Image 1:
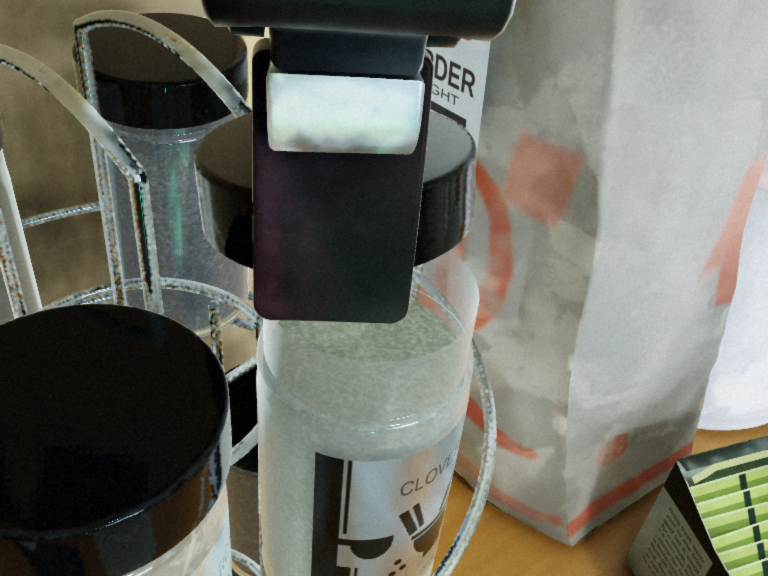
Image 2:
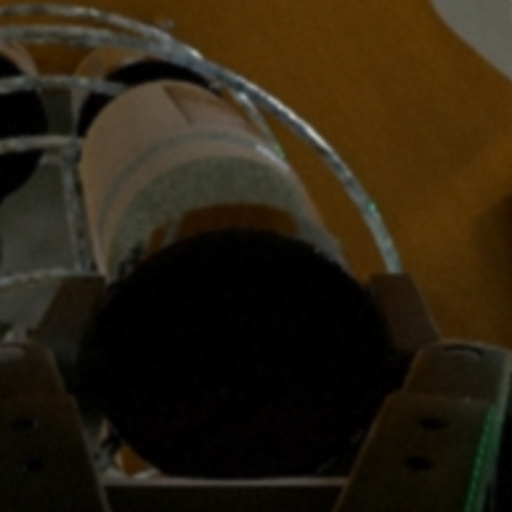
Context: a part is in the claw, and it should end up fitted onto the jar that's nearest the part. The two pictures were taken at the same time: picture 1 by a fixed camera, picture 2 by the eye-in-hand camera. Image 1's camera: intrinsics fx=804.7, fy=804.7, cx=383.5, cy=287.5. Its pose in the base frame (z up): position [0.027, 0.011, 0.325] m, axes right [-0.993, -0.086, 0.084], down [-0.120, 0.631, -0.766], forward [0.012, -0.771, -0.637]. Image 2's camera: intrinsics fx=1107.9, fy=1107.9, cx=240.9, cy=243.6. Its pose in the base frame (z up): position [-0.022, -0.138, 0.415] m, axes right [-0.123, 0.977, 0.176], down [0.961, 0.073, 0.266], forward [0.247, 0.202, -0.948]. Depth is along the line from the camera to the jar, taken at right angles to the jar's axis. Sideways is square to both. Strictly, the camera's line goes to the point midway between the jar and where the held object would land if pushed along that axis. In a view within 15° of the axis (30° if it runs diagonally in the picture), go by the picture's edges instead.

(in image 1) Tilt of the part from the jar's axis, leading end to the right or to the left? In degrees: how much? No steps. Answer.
Right, 6 degrees

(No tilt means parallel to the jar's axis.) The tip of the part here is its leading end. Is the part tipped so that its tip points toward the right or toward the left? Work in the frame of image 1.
Its tip points toward the right.
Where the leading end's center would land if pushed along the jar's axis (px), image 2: (210, 278)
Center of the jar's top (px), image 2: (208, 243)
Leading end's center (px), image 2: (238, 333)
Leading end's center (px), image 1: (339, 213)
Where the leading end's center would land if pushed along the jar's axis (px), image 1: (331, 342)

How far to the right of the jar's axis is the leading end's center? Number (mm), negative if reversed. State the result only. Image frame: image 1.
-7

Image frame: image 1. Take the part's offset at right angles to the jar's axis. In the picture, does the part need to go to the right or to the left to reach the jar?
It needs to go to the right.
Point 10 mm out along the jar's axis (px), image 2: (216, 258)
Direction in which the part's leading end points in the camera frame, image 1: [0.01, 0.86, 0.51]
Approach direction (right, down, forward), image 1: [-0.08, 0.77, 0.64]
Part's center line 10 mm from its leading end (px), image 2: (239, 361)
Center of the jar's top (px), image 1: (366, 343)

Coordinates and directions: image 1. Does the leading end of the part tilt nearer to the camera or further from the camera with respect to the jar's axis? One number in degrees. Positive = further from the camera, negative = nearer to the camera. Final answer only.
-9

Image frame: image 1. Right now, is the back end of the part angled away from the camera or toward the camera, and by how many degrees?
Away from the camera, 9 degrees
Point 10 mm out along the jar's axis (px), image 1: (370, 304)

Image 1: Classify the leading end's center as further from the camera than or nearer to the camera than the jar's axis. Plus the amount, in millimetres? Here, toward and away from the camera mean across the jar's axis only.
Nearer, 1 mm

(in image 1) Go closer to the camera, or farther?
Farther.
